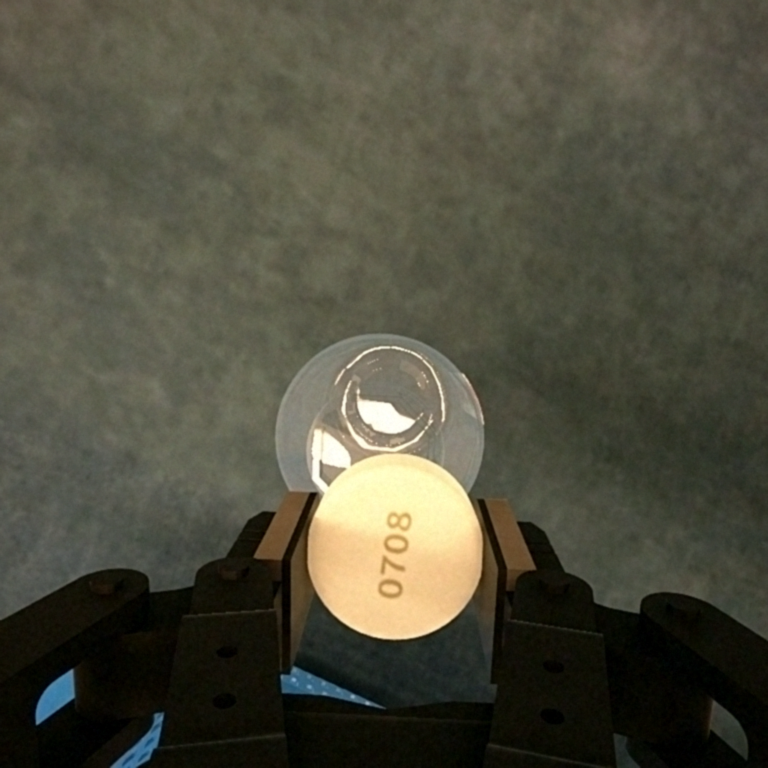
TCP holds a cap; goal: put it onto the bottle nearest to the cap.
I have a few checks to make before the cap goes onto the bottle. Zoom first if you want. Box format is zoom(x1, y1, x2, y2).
zoom(150, 340, 530, 720)
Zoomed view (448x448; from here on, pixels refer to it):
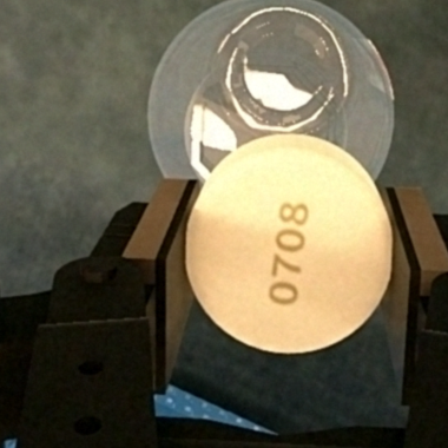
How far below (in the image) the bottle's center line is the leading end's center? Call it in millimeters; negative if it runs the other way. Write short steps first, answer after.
Leading end at [289, 225], bottle at [263, 138]
Gap along the axis ≈ 7.7 mm
Pushed straight on, it lands at [290, 215]
Its miss has a component of 77.0 px down in the image
Scale that way ≈ 4.98 px/mm
Offset = 77.0 / 4.98 = 15.5 mm
Answer: +15.5
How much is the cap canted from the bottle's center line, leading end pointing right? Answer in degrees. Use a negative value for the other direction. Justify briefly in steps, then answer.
Leading end at [289, 225]
10 mm back along its center line: [289, 242]
If it were straight, that would be at [288, 240]
The difference has a component of 0.3 px right
At about 5.63 px/mm, that's 0.3 / 5.63 = 0.1 mm
Its rear end leans asin(0.1 / 10) = 1° that way, so its leading end points left
Answer: -1
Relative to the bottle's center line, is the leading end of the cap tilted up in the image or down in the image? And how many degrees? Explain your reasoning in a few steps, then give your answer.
Leading end at [289, 225]
10 mm back along its center line: [289, 242]
If it were straight, that would be at [288, 240]
The difference has a component of 1.2 px down in the image
At about 5.55 px/mm, that's 1.2 / 5.55 = 0.2 mm
Its rear end leans asin(0.2 / 10) = 1° that way, so its leading end points up in the image
Answer: Up, 1°
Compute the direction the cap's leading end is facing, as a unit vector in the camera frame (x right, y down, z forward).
[0.03, -0.07, 1.00]
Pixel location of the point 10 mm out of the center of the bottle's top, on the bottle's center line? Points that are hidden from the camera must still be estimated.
[261, 147]
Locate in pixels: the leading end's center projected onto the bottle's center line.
[262, 144]
